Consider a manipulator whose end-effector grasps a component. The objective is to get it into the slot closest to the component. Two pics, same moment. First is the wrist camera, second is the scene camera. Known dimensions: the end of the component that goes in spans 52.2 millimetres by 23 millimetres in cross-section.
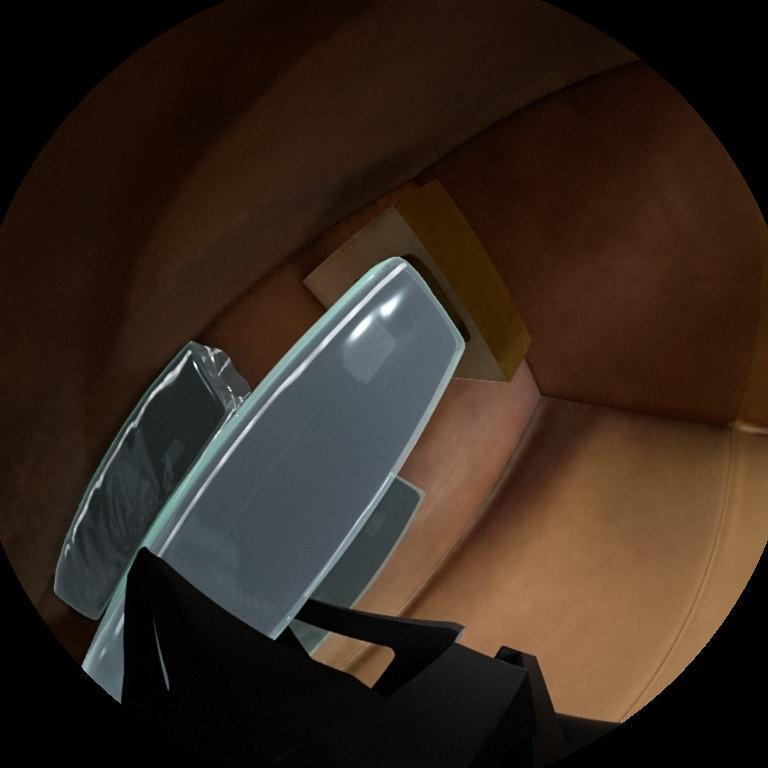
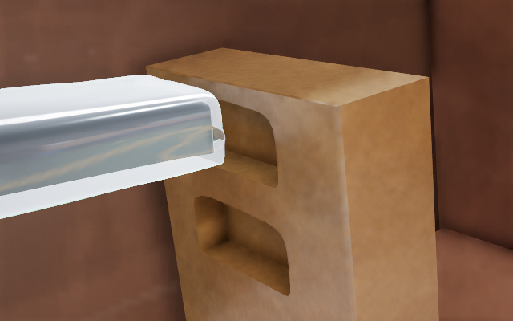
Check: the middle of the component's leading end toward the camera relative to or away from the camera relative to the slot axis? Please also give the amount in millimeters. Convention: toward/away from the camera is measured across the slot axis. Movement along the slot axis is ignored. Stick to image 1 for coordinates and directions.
Toward, 11 mm
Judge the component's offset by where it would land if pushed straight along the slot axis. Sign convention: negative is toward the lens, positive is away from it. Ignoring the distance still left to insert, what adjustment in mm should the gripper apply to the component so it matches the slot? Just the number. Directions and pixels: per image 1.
11
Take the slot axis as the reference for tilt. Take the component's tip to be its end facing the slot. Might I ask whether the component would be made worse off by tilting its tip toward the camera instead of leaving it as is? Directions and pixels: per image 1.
No
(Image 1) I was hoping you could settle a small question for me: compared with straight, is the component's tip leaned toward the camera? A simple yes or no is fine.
No
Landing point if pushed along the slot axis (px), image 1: [439, 290]
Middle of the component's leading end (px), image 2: [176, 114]
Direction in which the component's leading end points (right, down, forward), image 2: [0.79, -0.21, 0.58]
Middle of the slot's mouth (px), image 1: [431, 302]
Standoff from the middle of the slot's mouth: 14 mm
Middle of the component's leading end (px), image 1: [423, 308]
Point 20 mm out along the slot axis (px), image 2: [171, 153]
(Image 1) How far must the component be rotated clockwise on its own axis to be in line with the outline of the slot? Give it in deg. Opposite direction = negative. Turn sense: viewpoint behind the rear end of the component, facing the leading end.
0
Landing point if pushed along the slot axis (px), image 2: [212, 104]
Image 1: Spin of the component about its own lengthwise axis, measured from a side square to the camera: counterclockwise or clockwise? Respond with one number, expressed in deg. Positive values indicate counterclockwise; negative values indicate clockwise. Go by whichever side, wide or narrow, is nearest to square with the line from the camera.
-24
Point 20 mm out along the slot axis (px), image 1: [407, 329]
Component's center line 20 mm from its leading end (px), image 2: [118, 127]
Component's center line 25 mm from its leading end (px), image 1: [390, 349]
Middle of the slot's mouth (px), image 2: [224, 136]
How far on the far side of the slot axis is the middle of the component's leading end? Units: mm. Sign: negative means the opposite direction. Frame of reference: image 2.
2
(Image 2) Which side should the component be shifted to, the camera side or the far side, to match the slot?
The camera side, 2 mm.
